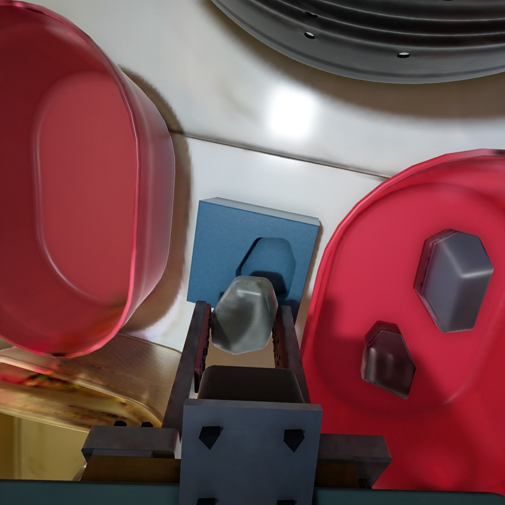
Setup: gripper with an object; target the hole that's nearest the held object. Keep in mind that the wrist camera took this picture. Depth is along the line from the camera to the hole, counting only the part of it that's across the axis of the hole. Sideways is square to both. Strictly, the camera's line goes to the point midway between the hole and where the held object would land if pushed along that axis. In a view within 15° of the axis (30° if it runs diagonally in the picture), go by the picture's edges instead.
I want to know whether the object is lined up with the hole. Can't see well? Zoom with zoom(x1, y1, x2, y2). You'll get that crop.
zoom(160, 200, 360, 400)
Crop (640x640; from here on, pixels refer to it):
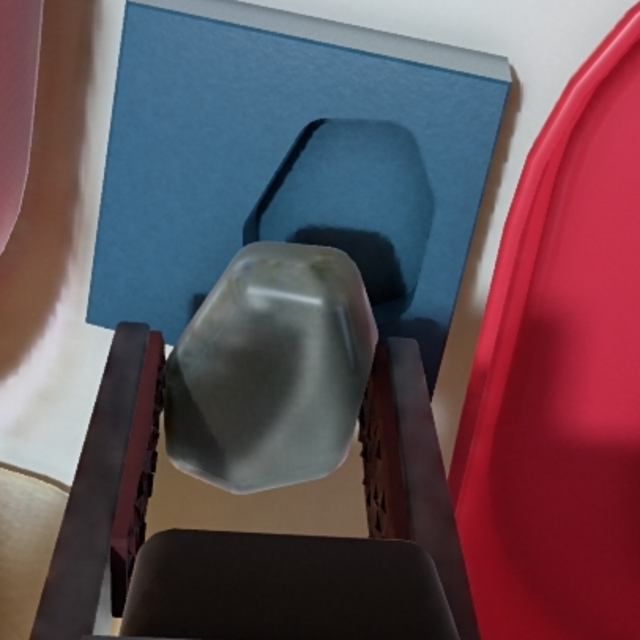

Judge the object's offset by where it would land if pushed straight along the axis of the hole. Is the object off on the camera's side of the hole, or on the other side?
the other side

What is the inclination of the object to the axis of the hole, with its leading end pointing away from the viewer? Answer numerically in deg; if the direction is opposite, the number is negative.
-4

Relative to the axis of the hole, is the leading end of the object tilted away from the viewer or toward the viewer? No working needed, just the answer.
Toward
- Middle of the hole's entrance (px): (334,231)
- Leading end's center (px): (277,340)
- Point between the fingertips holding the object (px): (264,372)
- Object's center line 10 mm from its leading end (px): (264,370)
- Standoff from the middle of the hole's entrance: 15.9 mm
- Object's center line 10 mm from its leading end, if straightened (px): (264,366)
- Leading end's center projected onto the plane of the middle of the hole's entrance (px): (295,305)
